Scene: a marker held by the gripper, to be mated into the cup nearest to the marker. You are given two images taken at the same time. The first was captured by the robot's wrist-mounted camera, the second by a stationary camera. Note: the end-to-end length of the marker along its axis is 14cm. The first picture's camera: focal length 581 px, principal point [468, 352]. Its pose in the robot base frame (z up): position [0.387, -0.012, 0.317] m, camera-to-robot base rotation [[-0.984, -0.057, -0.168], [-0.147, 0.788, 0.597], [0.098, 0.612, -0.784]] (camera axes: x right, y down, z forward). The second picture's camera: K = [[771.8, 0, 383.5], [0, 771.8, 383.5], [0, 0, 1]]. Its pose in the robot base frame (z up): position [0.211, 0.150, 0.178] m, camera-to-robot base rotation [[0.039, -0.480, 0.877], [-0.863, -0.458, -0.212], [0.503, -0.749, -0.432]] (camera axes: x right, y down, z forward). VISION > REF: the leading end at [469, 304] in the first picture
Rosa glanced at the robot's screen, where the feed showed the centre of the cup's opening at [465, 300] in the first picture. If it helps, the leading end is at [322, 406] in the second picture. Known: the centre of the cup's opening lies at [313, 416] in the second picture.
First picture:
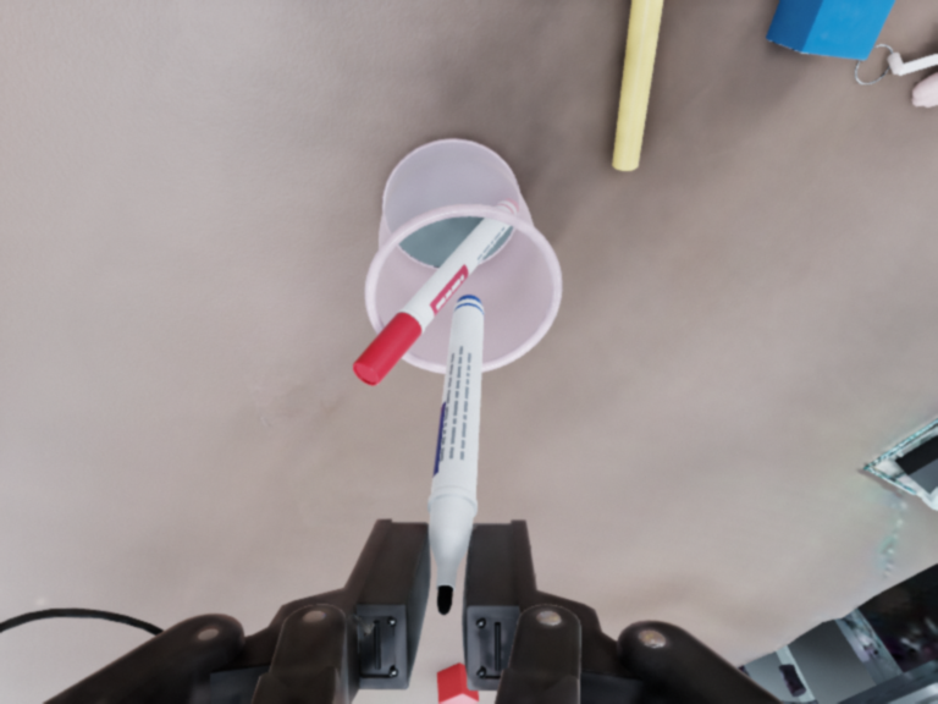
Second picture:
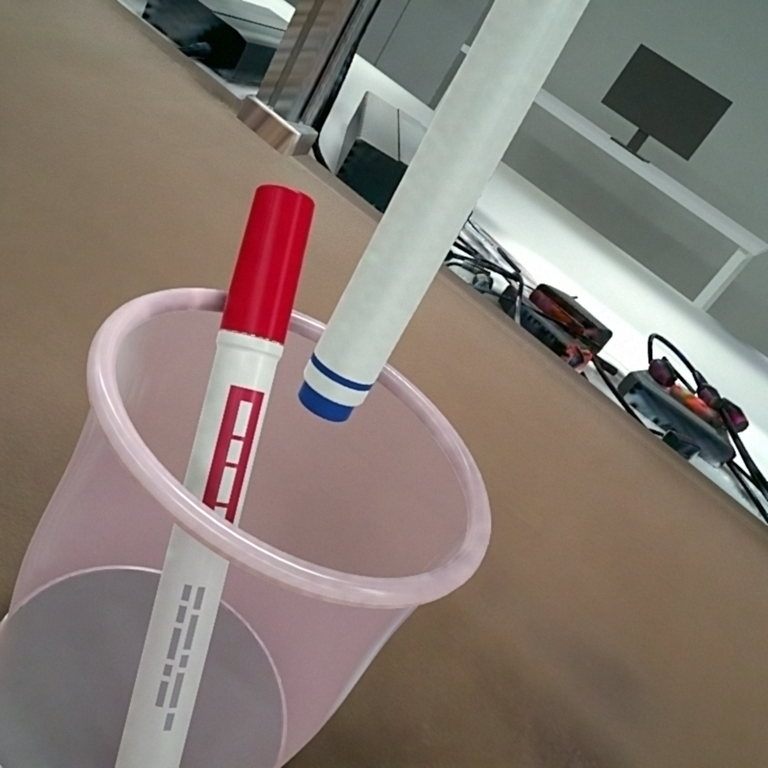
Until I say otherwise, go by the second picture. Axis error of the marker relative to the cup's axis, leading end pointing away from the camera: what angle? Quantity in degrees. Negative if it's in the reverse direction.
-7.6

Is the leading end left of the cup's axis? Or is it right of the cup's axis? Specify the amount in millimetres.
right, 0.6 mm

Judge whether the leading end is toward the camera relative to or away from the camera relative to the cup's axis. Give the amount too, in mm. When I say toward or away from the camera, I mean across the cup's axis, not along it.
toward, 1.3 mm

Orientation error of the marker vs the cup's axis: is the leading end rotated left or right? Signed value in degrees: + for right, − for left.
3.8

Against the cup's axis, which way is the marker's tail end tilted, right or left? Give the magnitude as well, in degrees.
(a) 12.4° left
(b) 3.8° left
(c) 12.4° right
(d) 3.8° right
b
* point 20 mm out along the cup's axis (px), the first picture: [469, 326]
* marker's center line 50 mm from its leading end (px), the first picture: [463, 380]
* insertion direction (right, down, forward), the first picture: [-0.10, -0.61, 0.78]
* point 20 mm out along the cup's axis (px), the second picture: [360, 340]
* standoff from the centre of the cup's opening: 3.8 mm
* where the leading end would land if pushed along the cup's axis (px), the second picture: [313, 420]
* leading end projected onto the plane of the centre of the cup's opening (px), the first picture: [468, 300]
